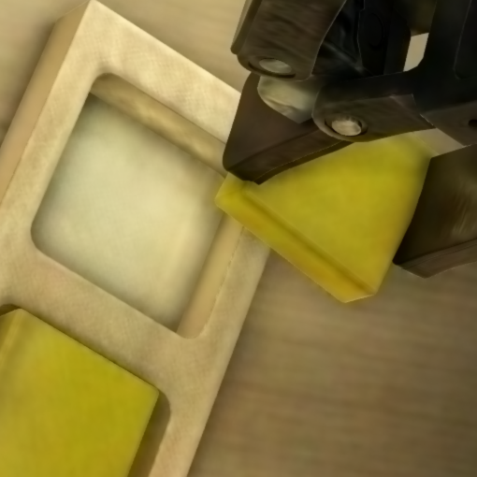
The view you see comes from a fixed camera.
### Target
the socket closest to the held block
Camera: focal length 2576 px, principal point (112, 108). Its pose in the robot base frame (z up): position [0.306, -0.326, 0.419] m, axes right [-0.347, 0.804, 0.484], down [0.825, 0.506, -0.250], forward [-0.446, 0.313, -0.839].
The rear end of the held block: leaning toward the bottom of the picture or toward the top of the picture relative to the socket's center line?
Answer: Down
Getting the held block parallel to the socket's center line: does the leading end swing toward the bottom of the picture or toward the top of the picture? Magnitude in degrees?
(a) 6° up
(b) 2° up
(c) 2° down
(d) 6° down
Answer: c
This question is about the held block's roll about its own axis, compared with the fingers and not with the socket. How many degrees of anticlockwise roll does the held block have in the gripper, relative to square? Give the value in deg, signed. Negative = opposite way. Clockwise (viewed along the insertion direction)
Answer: -10
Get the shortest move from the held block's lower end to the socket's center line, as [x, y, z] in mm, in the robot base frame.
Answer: [10.4, -19.9, 0.0]
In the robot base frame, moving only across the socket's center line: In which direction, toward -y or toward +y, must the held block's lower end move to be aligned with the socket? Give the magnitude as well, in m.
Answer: 0.020 m -y
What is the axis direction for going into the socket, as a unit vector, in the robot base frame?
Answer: [0.00, 0.00, -1.00]
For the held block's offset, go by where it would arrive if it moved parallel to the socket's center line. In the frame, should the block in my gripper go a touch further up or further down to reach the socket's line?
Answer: up
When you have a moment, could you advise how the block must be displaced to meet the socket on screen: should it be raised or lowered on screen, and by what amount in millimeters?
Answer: Raised, 9 mm
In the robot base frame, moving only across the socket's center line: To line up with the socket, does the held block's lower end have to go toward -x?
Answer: No
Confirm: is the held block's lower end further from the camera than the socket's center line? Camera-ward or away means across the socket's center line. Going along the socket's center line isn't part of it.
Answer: Yes
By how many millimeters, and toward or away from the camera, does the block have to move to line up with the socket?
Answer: 21 mm toward the camera.
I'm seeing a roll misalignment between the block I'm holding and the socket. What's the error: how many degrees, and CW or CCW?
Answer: 6° CW
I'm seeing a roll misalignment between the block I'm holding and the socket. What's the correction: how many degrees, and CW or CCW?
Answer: 6° CCW
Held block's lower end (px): (312, 185)
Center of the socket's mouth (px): (149, 204)
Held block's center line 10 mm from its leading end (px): (343, 174)
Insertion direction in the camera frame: [-0.48, 0.25, 0.84]
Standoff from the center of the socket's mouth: 0.021 m
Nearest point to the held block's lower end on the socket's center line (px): (208, 178)
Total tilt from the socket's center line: 2°
